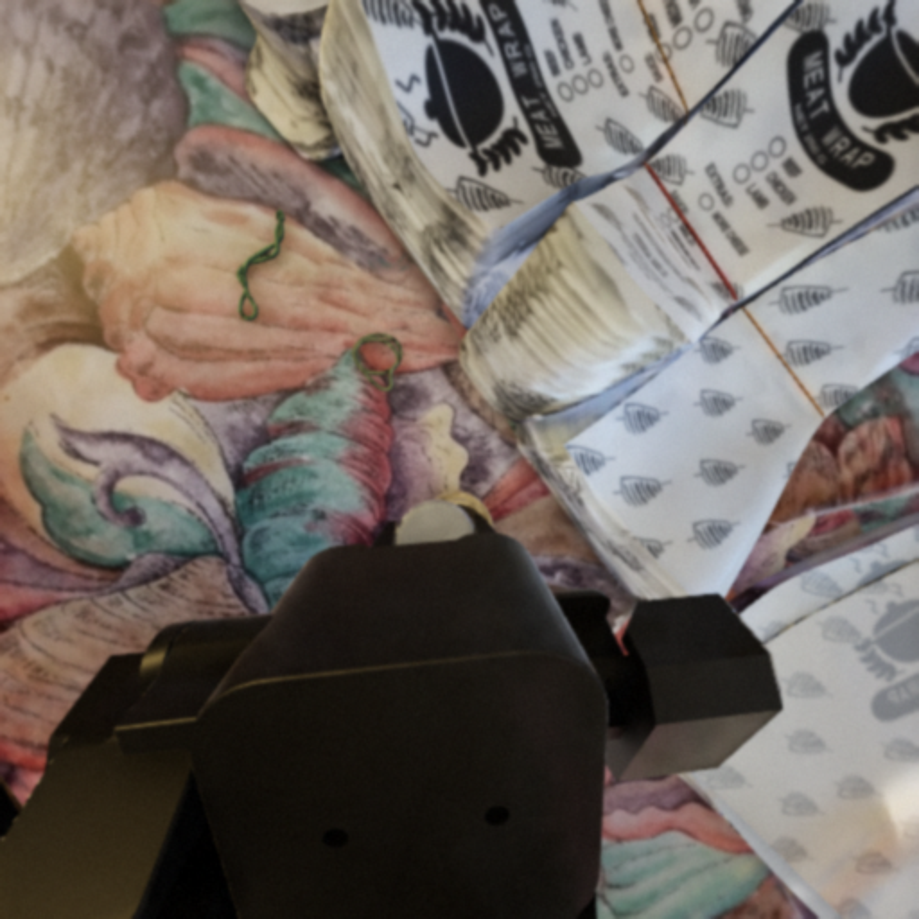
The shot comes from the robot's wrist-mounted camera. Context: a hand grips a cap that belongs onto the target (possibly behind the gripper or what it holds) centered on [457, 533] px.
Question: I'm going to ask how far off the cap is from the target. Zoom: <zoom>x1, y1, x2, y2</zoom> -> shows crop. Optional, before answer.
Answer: <zoom>330, 440, 510, 620</zoom>
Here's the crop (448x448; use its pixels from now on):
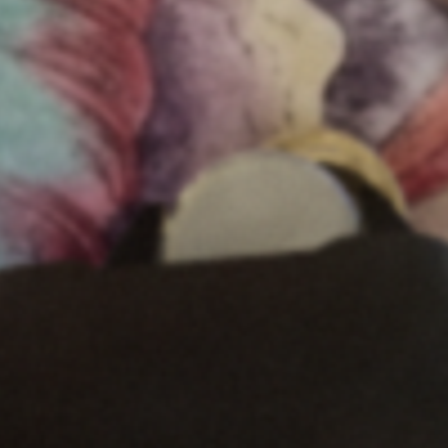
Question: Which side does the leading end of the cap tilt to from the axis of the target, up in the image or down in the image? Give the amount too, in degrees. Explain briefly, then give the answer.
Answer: Leading end at (264, 245)
10 mm back along its center line: (263, 259)
If it were straight, that would be at (263, 259)
The difference has a component of 0.3 px down in the image
At about 5.21 px/mm, that's 0.3 / 5.21 = 0.1 mm
Its rear end leans asin(0.1 / 10) = 1° that way, so its leading end points up in the image
Answer: Up, 1°
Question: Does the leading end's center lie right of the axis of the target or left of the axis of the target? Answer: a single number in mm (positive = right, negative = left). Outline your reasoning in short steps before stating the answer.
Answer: Leading end at (264, 245), target at (317, 232)
Gap along the axis ≈ 2.3 mm
Pushed straight on, it lands at (264, 242)
Its miss has a component of 53.3 px left
Scale that way ≈ 4.89 px/mm
Offset = 53.3 / 4.89 = 10.9 mm
Answer: -10.9
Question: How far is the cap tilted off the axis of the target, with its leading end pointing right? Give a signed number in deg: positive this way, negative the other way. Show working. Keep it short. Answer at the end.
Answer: Leading end at (264, 245)
10 mm back along its center line: (263, 259)
If it were straight, that would be at (263, 259)
The difference has a component of 0.4 px right
At about 5.28 px/mm, that's 0.4 / 5.28 = 0.1 mm
Its rear end leans asin(0.1 / 10) = 1° that way, so its leading end points left
Answer: -1
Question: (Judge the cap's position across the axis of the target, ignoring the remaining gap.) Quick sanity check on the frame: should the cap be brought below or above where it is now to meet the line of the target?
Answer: Above
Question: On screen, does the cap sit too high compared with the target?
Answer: No
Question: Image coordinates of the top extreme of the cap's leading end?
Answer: (264, 148)
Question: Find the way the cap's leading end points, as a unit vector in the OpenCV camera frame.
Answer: [-0.06, -0.05, 1.00]
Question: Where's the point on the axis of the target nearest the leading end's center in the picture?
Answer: (318, 235)
